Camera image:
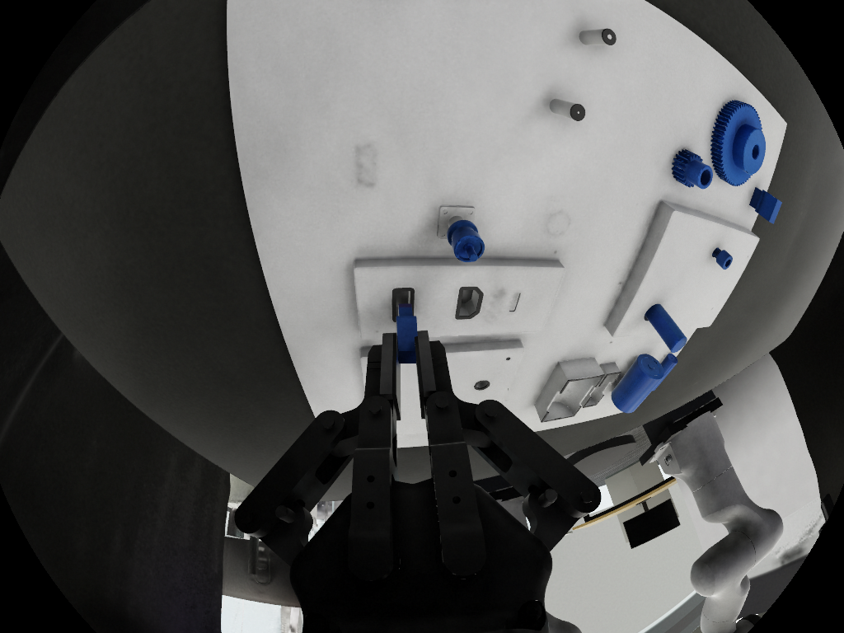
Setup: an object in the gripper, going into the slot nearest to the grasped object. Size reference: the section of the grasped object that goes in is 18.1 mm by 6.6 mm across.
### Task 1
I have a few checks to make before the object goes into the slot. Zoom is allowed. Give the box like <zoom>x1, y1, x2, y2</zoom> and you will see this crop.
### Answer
<zoom>340, 260, 460, 380</zoom>
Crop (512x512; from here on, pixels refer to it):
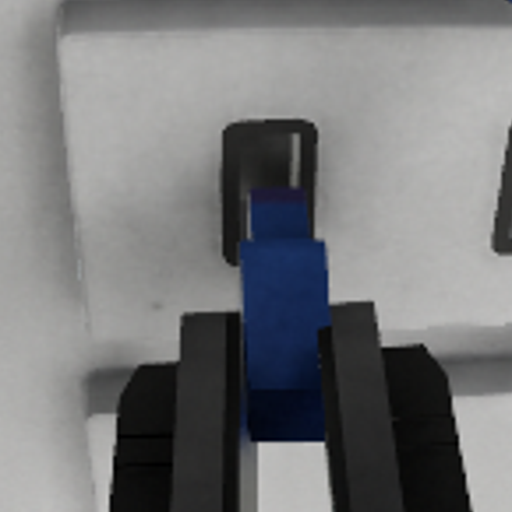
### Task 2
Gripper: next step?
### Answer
Tilt the object's back end 4° toward the camera, pivoting on its leading end. Then push it straight in.
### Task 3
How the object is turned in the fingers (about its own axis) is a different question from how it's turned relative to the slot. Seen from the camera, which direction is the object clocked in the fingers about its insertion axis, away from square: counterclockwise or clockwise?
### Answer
clockwise
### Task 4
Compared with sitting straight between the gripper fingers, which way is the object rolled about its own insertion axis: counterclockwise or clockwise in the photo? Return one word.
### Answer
clockwise
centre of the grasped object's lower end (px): [274, 239]
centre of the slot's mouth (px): [268, 196]
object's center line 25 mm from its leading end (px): [287, 402]
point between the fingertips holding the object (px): [285, 405]
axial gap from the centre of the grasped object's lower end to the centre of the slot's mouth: 8.4 mm
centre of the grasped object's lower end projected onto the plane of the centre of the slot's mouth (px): [269, 195]
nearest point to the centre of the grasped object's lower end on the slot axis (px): [273, 240]
